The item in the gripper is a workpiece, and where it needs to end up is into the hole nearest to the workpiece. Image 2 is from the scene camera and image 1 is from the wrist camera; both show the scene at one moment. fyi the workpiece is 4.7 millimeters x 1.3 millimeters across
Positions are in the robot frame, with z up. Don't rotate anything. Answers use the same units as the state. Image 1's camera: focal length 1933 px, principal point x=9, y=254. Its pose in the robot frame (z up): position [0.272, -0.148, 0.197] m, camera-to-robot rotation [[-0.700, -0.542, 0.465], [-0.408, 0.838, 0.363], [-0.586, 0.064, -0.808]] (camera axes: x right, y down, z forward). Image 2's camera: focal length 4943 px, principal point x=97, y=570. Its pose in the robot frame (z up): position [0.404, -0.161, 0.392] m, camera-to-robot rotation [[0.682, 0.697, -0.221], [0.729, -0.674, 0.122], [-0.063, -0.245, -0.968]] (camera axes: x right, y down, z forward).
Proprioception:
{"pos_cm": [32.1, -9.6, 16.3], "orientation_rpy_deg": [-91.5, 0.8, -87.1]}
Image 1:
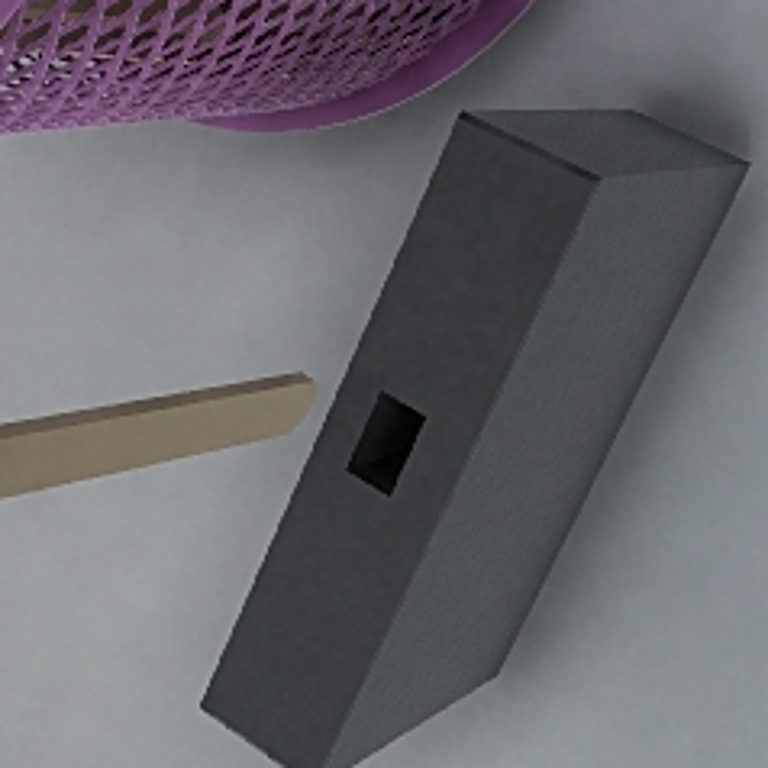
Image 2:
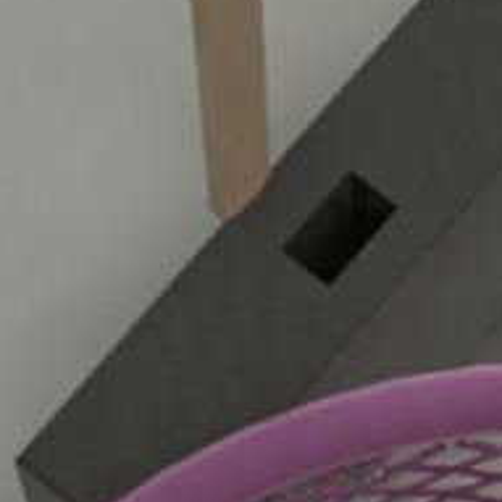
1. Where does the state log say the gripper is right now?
[32.1, -9.6, 16.3]
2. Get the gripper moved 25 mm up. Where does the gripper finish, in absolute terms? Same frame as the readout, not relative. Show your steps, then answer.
Now at [32.1, -9.6, 16.3]
Move by [0.0, 0.0, 2.5]
x: 32.1 + 0.0 = 32.1
y: -9.6 + 0.0 = -9.6
z: 16.3 + 2.5 = 18.8
Final answer: [32.1, -9.6, 18.8]
